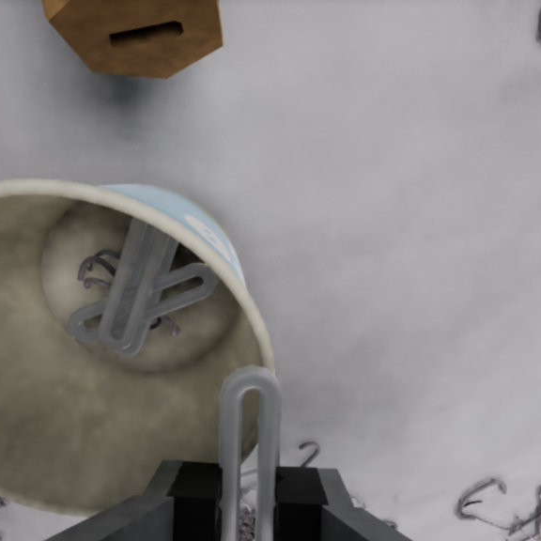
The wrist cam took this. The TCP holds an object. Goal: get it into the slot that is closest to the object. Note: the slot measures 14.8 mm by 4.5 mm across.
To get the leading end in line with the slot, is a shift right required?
no
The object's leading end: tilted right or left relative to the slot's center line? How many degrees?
11° right
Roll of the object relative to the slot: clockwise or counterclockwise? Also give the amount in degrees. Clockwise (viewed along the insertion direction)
9° clockwise
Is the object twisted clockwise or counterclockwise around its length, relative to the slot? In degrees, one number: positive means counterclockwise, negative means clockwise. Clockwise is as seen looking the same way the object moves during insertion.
-9
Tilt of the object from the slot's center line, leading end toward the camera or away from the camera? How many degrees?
5° toward
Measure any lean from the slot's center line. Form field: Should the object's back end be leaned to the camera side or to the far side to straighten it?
The back end should be leaned 5° to the camera side.
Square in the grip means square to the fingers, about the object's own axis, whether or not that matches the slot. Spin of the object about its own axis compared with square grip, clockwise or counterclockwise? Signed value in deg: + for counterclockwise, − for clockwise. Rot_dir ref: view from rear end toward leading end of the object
-11
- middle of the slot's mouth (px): x=145, y=35
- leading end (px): x=252, y=366
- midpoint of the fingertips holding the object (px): x=248, y=490
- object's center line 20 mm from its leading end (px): x=249, y=447
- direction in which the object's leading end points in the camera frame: [0.02, -0.98, -0.19]
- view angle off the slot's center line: 59°
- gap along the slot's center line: 70.0 mm
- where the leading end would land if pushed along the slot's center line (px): x=191, y=26
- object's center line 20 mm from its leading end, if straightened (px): x=267, y=450
